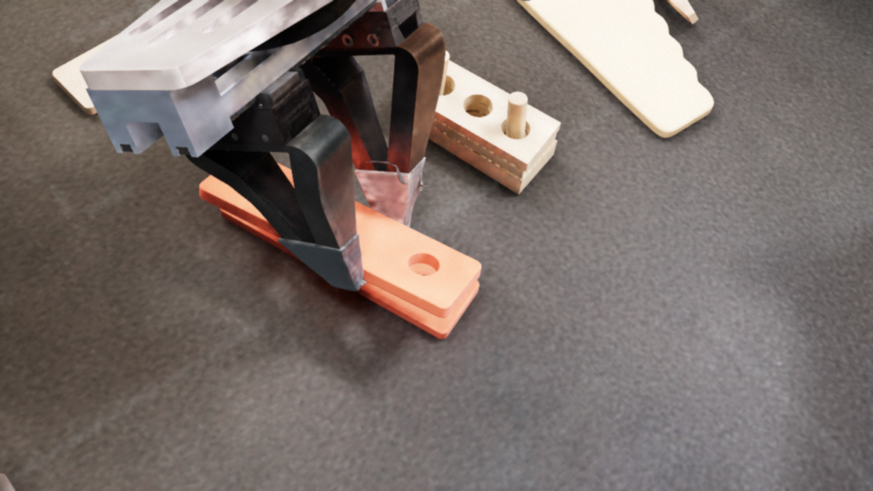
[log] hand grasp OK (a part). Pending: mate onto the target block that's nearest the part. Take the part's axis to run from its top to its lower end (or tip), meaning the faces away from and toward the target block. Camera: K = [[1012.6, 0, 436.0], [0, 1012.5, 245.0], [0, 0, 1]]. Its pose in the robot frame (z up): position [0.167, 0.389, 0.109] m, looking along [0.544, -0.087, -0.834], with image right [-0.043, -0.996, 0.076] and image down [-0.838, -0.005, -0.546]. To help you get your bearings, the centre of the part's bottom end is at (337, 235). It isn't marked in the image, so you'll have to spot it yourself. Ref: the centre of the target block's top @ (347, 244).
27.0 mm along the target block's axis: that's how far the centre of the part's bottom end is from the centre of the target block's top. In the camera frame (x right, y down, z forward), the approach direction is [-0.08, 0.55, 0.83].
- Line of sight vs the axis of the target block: 33 degrees
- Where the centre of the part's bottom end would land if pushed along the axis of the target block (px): (337, 272)

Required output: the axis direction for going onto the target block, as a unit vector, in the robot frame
[0.00, 0.00, -1.00]

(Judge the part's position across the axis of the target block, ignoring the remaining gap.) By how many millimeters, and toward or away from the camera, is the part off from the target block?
13 mm toward the camera.

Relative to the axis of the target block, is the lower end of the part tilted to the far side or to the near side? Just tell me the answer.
Near side

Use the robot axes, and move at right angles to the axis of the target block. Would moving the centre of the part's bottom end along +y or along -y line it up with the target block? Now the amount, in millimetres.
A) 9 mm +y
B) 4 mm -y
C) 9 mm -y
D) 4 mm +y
B

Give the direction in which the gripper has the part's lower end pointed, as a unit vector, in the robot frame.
[-0.22, 0.07, -0.97]

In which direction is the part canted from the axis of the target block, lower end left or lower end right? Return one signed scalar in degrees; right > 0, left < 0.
-4

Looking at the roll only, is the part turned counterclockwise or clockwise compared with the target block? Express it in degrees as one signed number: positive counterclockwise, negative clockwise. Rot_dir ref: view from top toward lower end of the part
0
